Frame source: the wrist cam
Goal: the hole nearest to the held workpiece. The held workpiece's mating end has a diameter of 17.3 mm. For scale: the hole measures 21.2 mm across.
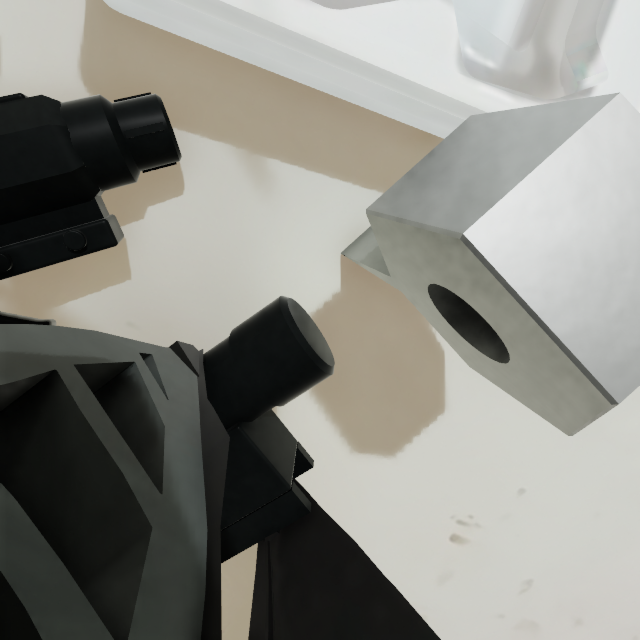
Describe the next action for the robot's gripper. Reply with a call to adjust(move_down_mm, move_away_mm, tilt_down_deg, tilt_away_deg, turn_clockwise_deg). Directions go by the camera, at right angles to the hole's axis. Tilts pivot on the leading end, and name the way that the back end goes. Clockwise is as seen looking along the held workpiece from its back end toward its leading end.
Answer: adjust(18.5, 8.4, 9, -9, 0)
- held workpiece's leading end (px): (311, 331)
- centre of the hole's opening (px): (466, 323)
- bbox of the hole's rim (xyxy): [427, 283, 509, 363]
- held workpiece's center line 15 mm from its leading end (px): (247, 374)
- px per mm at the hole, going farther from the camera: 1.5
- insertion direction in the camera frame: [0.74, -0.67, 0.00]
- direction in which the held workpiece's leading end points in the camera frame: [0.82, -0.55, -0.17]
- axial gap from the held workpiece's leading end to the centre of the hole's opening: 23.8 mm
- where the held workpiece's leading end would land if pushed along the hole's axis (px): (407, 245)
